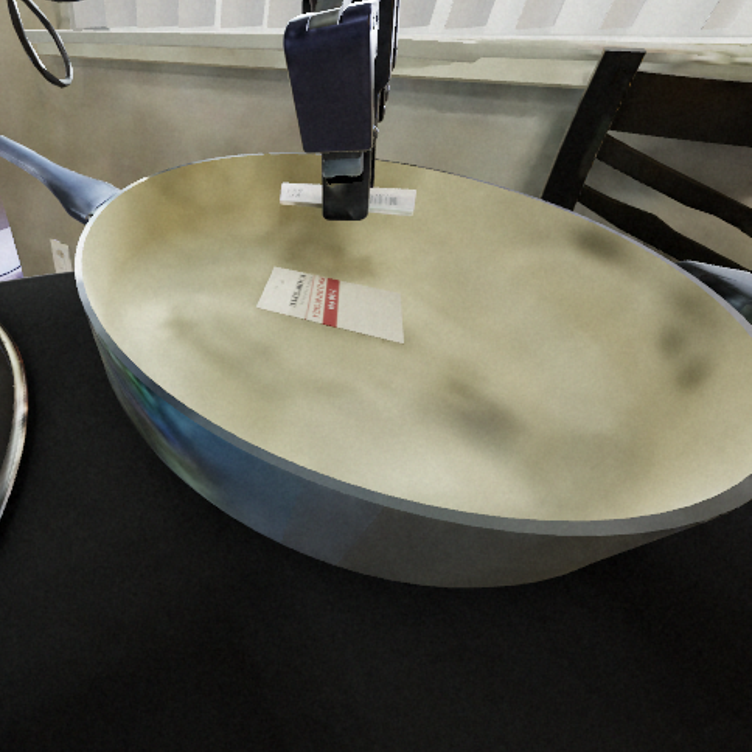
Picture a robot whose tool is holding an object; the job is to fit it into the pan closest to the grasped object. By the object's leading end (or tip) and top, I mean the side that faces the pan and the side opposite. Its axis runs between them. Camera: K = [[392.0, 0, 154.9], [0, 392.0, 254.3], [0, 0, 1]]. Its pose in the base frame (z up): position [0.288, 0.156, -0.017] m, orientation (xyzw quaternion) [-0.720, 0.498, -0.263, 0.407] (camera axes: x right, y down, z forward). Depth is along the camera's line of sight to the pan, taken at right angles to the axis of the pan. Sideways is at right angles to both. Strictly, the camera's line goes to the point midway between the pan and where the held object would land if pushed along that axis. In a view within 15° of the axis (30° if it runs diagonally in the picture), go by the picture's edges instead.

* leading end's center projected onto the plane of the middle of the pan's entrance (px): [337, 211]
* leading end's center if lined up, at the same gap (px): [345, 222]
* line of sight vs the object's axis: 67.1°
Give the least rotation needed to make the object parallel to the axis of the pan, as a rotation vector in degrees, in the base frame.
[6, 0, 0]
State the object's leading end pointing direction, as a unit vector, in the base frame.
[0.00, -0.11, -0.99]
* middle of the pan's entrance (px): [342, 235]
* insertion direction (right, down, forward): [0.03, 0.85, 0.53]
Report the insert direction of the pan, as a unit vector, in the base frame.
[0.00, 0.00, -1.00]
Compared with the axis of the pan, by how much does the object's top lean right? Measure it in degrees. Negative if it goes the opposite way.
-6.3
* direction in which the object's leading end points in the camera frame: [0.13, 0.86, 0.49]
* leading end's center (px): [340, 199]
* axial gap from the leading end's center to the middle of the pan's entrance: 0.007 m
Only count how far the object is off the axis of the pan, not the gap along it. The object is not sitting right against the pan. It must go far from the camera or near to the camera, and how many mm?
Near to the camera, by 28 mm.
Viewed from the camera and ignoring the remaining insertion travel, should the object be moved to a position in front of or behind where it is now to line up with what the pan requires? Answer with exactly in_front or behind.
in_front
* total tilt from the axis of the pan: 6.3°
